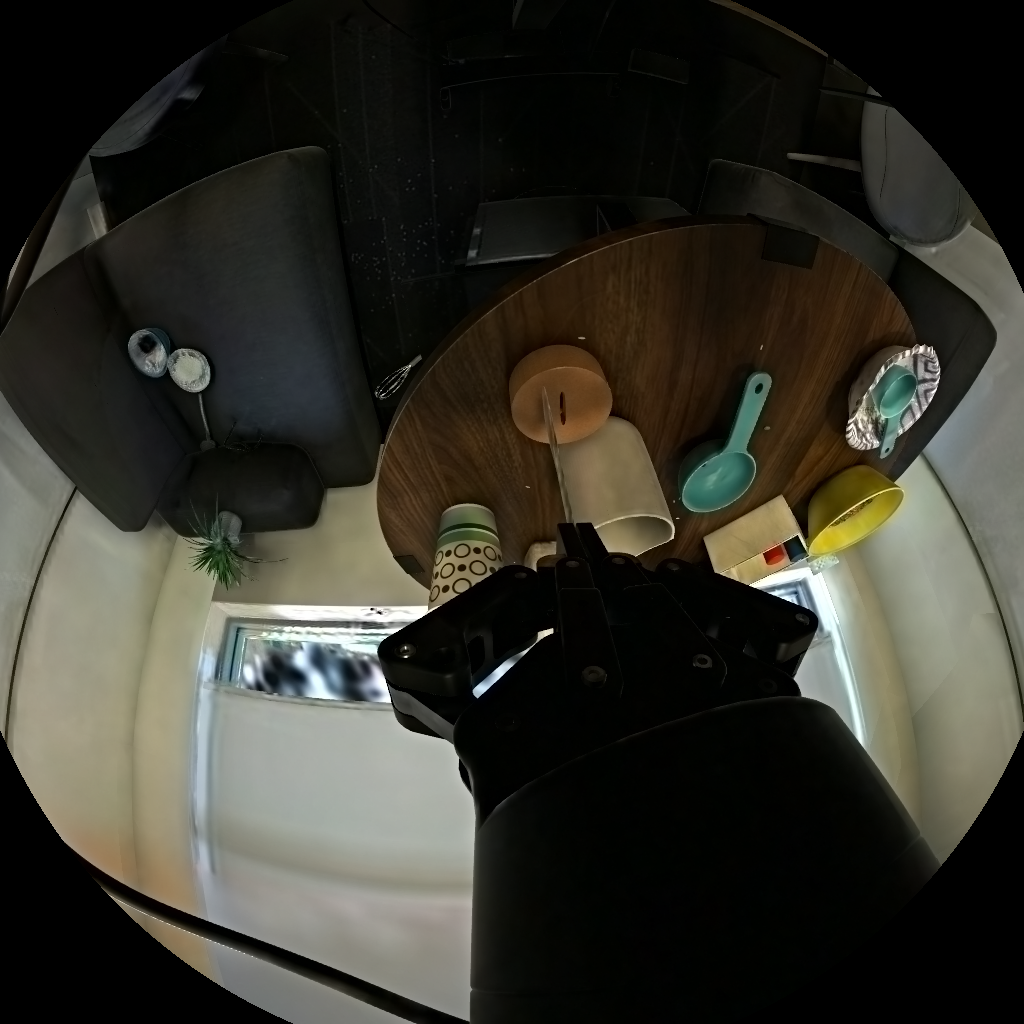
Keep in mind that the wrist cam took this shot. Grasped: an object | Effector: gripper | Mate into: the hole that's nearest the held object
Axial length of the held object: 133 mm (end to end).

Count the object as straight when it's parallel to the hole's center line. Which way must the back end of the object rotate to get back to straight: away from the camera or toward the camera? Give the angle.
Away from the camera, 9.8°
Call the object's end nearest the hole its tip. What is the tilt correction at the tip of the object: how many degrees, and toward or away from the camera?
9.8° toward the camera
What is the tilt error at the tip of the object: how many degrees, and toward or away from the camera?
9.8° away from the camera
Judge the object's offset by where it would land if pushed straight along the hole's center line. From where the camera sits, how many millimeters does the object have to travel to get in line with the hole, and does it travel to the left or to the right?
11.2 mm, to the right
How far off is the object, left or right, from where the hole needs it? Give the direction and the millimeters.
11.2 mm left
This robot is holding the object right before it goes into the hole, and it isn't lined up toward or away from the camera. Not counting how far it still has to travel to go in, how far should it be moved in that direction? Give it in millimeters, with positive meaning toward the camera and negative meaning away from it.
-13.2 mm
